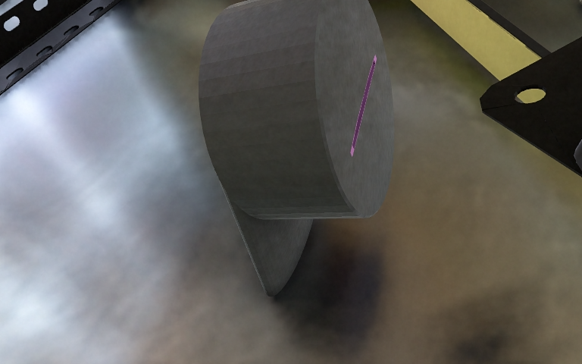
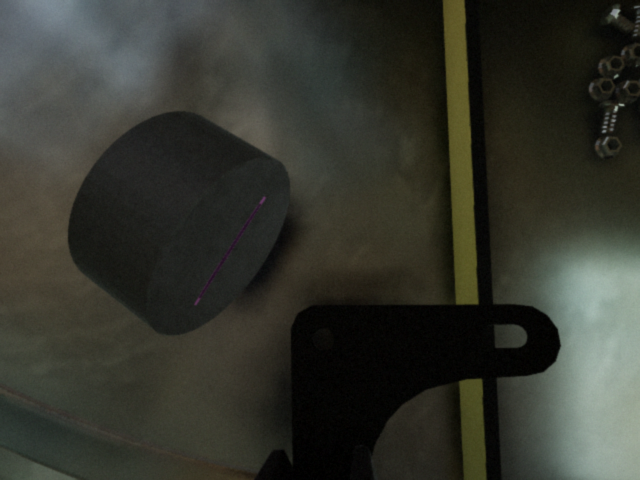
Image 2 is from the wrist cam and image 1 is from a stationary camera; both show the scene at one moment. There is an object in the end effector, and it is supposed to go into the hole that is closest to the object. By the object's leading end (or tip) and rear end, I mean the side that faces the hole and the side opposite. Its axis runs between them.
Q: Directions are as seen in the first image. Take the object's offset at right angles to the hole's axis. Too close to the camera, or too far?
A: Too close.

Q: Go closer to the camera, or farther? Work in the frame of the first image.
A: Farther.

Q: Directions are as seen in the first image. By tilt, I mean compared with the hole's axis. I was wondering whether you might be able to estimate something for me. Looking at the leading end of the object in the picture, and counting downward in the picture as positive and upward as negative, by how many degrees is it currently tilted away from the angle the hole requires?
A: -3°

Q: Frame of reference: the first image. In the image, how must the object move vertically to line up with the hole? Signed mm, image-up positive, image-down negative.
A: +3.5 mm

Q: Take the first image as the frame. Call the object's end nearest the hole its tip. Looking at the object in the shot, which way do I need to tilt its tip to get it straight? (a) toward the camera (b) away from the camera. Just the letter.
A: a

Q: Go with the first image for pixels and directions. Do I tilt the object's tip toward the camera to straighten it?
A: Yes.

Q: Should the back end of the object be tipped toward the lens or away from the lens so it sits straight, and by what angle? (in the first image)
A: Away from the lens, 11°
